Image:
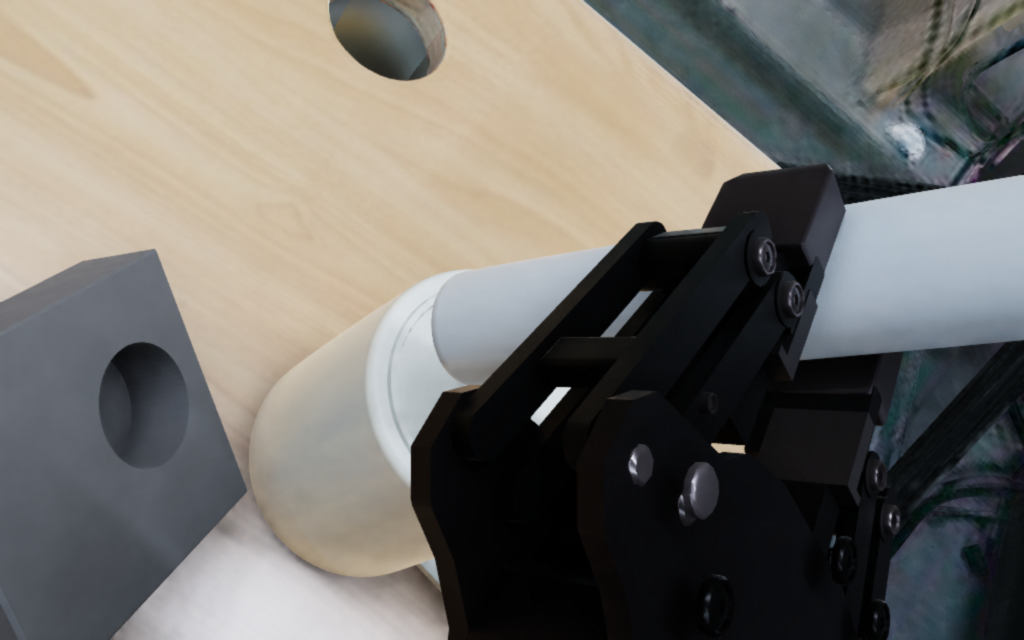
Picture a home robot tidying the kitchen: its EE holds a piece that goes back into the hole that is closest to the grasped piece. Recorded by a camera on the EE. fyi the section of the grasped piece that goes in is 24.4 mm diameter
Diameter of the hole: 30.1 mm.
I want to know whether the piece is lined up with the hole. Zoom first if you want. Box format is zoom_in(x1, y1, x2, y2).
zoom_in(100, 20, 720, 640)
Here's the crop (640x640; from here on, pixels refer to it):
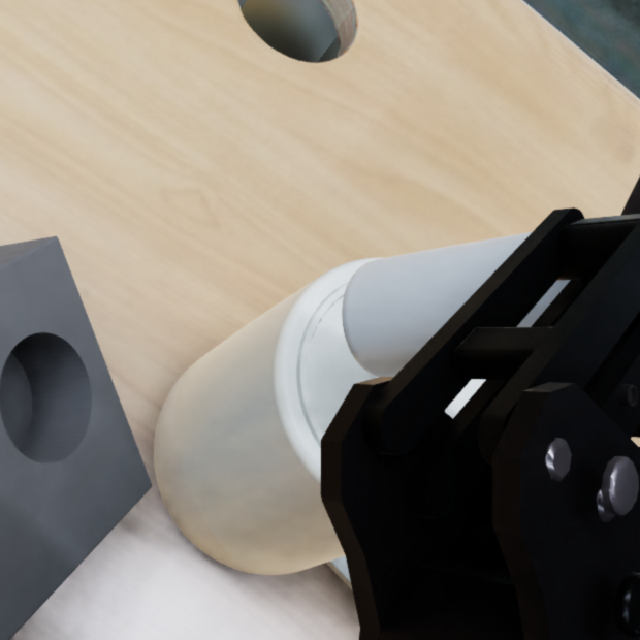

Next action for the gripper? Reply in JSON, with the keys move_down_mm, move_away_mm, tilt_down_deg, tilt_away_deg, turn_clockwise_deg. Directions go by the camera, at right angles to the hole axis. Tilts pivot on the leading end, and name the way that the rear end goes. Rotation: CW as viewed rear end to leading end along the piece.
{"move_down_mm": 8.8, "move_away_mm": -0.1, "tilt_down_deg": 0, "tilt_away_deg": 17, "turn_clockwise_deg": 0}

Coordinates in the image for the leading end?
[378, 320]

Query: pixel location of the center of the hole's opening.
[48, 397]

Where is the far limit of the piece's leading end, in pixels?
[414, 317]

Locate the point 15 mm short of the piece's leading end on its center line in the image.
[438, 312]

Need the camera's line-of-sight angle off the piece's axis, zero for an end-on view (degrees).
51°

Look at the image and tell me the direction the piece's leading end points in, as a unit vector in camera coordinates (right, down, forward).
[-0.80, 0.11, 0.59]

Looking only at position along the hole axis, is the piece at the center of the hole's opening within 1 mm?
No

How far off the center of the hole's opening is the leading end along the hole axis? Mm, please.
84 mm

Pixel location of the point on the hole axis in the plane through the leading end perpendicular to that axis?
[383, 363]

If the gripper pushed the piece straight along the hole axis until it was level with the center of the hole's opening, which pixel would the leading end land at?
[44, 359]

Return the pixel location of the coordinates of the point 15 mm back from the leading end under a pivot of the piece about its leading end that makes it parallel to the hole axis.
[448, 311]
